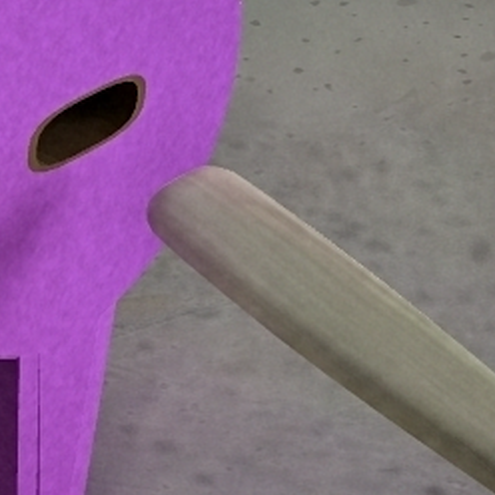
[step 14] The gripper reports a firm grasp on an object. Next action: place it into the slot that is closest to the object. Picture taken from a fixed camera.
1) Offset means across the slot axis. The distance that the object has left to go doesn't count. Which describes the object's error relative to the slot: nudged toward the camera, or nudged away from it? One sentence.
It's nudged away from the camera.

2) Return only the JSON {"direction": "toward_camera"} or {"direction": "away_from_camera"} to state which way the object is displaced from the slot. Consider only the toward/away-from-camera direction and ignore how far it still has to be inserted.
{"direction": "away_from_camera"}

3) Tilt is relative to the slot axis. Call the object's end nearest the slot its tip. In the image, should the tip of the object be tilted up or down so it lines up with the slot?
down

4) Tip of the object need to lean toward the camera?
No

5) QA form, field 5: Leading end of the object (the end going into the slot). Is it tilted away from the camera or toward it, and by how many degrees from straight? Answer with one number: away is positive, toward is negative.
-8°
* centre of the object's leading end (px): [173, 185]
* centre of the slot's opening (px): [87, 123]
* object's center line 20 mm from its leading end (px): [279, 269]
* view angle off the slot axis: 58°
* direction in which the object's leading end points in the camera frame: [-0.72, -0.59, 0.37]
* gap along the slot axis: 15.1 mm
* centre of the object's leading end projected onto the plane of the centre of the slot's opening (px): [89, 147]
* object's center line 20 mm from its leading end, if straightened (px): [287, 238]
